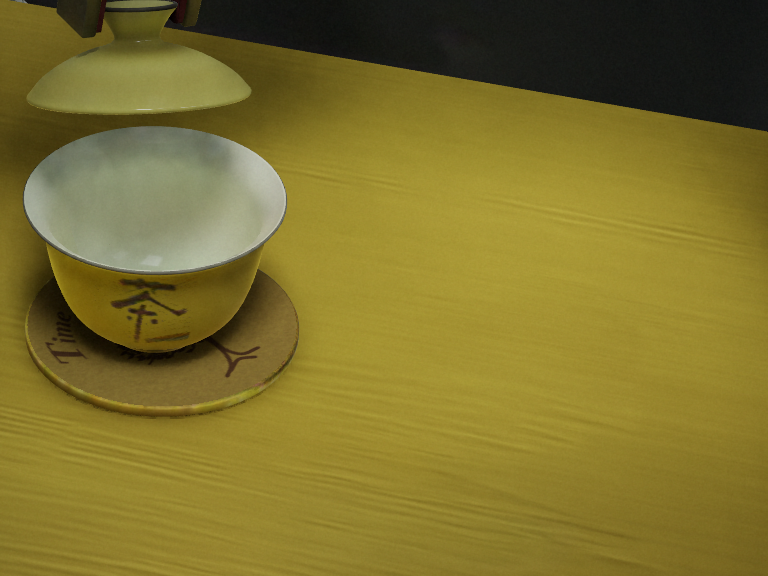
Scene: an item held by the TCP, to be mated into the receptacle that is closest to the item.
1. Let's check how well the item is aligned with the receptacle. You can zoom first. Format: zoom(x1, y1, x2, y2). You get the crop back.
zoom(0, 0, 450, 450)
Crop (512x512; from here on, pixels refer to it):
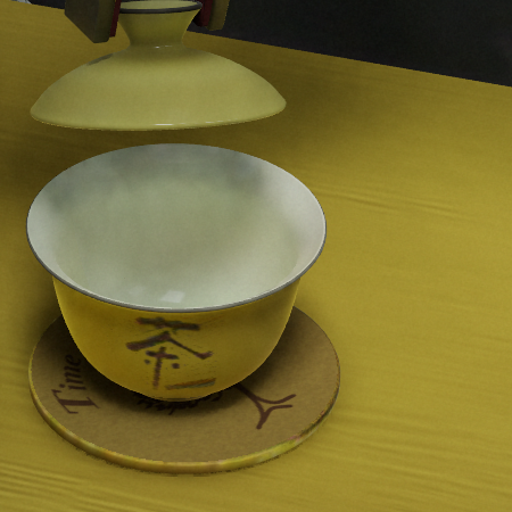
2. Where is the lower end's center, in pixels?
(158,110)
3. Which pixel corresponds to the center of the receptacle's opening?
(177,223)
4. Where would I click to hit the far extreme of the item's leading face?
(161,92)
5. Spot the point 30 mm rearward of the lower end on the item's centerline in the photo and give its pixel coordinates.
(154,8)
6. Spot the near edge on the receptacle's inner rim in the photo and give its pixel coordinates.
(177,307)
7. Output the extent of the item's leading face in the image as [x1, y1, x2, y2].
[30, 92, 285, 130]
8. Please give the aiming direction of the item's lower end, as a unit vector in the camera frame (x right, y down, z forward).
[0.02, 0.97, 0.23]
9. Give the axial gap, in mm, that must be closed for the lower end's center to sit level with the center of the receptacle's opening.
38 mm
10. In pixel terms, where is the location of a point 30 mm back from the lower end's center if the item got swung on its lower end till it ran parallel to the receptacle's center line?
(159,20)
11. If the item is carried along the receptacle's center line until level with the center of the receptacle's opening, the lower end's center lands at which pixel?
(158,217)
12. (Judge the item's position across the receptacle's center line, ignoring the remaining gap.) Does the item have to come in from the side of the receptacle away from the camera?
Yes
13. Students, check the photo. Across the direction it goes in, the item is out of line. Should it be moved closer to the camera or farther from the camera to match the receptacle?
Closer
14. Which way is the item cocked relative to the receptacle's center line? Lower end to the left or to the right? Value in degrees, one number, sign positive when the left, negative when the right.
-3
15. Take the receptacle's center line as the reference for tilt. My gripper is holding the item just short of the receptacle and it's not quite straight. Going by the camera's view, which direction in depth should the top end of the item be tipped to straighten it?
Toward the camera
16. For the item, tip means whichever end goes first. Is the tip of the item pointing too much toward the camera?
Yes
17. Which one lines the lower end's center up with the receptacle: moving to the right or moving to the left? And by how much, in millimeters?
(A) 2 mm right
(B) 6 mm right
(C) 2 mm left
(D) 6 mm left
B
